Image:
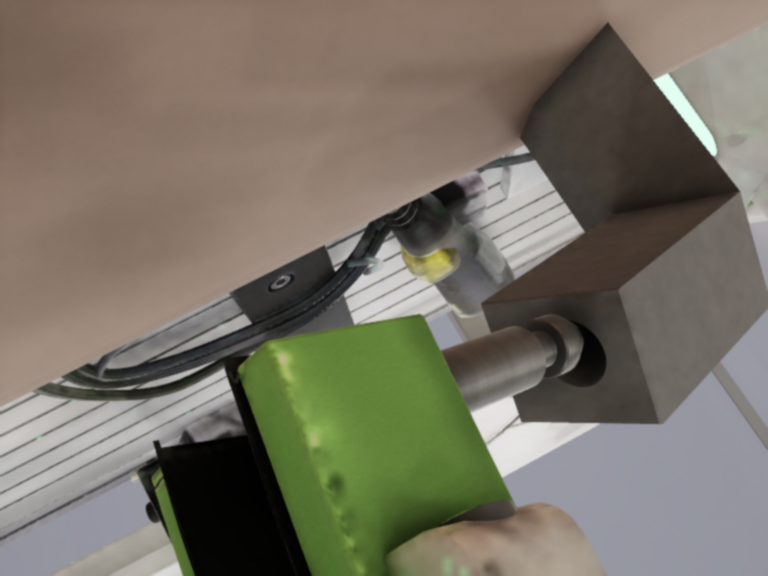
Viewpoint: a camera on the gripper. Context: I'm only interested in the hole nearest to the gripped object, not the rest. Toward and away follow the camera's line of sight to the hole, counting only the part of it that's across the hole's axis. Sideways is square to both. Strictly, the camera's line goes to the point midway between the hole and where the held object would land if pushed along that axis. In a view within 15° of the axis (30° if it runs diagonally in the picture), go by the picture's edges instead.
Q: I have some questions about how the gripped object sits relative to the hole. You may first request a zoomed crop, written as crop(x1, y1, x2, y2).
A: crop(440, 240, 680, 480)
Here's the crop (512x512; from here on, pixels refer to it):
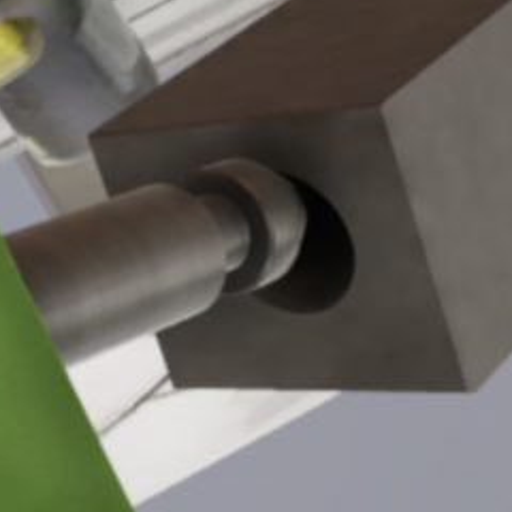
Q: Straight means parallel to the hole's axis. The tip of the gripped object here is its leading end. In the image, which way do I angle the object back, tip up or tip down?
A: Tip up
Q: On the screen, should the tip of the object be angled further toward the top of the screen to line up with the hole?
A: Yes
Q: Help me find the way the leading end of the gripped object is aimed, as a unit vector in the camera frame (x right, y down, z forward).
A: [0.70, -0.17, 0.70]
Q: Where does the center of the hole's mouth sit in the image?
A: [282, 242]
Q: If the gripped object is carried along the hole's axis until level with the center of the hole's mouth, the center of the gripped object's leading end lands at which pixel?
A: [284, 201]
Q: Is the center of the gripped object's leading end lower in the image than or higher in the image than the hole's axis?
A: higher
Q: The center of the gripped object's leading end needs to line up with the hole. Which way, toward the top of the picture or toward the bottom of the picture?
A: down
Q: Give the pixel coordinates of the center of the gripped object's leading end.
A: [273, 211]
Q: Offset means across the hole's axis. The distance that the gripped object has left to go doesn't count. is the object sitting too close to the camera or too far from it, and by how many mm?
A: too close to the camera, 2.9 mm
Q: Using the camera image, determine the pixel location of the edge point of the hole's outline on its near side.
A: [330, 203]
